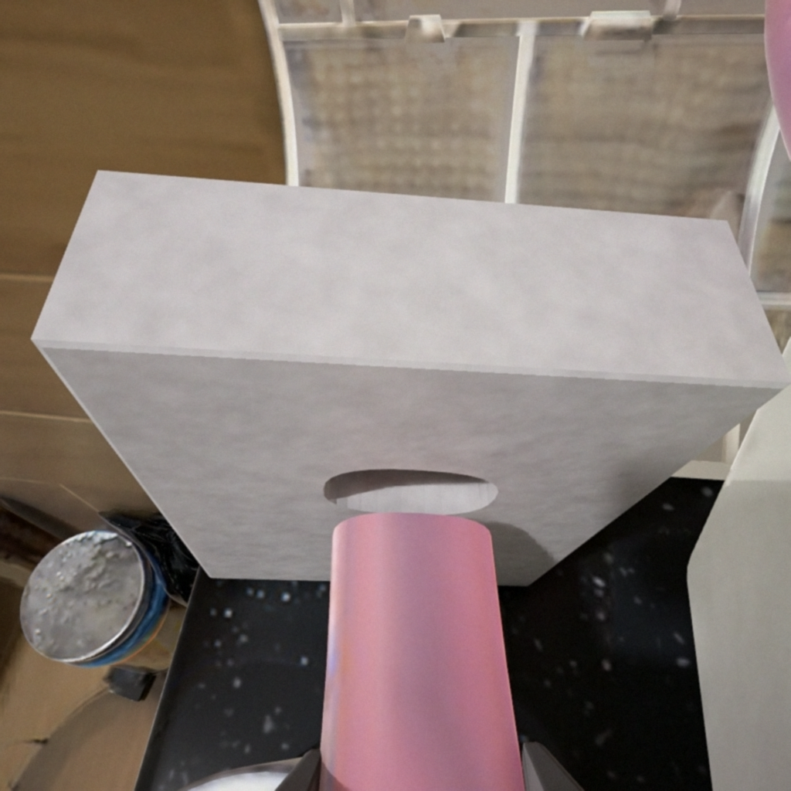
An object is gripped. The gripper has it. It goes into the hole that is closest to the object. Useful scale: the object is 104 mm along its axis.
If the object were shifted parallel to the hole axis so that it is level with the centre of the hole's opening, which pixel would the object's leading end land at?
(411, 495)
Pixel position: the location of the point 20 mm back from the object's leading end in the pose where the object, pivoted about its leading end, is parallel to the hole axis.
(412, 637)
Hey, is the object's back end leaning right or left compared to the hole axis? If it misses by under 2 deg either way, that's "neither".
neither
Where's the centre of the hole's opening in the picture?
(410, 494)
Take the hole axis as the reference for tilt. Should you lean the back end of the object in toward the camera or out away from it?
away
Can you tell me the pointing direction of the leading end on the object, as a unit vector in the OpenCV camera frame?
[-0.01, -0.74, 0.67]
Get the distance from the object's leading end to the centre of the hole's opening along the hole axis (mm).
10 mm
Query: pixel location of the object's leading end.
(411, 539)
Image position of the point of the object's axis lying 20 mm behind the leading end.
(415, 632)
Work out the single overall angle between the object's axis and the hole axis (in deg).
11 deg
